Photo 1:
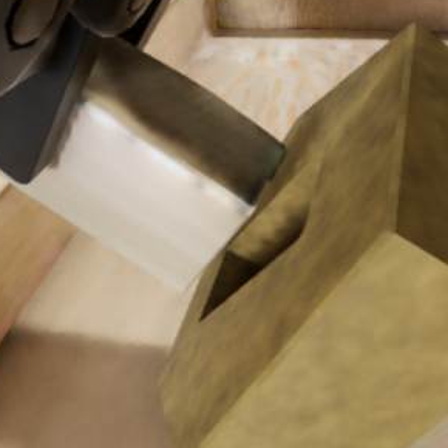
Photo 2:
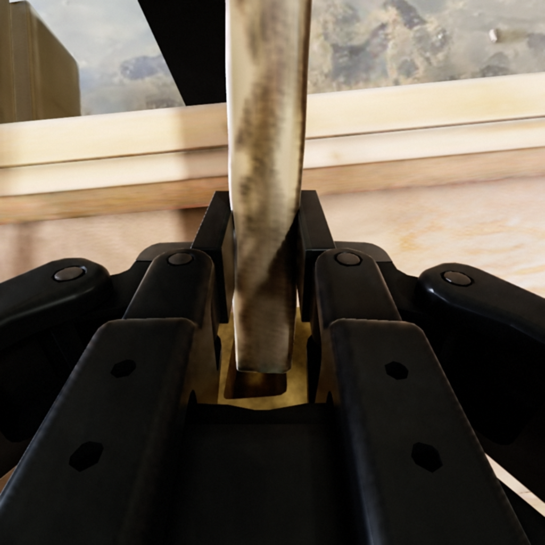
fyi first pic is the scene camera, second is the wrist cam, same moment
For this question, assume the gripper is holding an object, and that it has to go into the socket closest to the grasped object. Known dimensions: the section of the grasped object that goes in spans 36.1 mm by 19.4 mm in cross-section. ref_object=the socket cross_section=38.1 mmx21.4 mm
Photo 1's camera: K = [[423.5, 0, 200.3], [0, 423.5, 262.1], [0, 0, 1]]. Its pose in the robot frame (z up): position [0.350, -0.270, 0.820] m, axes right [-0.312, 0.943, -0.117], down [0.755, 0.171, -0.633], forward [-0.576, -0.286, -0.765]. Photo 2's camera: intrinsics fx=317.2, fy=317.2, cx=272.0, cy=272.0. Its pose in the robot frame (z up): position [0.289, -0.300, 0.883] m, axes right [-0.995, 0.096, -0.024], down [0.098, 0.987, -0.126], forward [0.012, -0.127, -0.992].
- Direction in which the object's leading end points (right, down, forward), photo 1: [0.84, 0.55, 0.07]
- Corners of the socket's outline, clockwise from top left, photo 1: (327,141), (302,237), (197,323), (227,247)
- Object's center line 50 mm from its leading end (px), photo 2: (269,210)
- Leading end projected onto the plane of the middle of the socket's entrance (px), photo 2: (268,351)
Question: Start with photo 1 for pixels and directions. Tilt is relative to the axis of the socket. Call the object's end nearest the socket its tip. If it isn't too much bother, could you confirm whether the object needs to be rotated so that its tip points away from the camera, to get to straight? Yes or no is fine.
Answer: Yes
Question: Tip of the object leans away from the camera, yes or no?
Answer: No
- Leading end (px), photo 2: (267,341)
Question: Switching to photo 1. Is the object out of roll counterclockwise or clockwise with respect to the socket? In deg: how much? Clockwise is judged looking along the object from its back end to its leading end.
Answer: Clockwise, 2.8 deg
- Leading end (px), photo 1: (231,226)
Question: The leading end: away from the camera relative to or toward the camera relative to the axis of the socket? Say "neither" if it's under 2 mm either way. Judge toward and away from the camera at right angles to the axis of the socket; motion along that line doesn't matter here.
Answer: Away
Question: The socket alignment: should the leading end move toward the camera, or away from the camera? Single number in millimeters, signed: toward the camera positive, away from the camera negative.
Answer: 6
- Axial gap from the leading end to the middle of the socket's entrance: 4 mm
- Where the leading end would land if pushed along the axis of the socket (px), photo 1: (250,237)
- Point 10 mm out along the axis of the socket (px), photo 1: (208,217)
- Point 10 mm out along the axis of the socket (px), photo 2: (254,336)
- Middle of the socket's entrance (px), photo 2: (257,358)
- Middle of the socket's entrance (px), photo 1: (254,243)
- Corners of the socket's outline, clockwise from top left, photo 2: (234,331), (284,327), (288,395), (221,399)
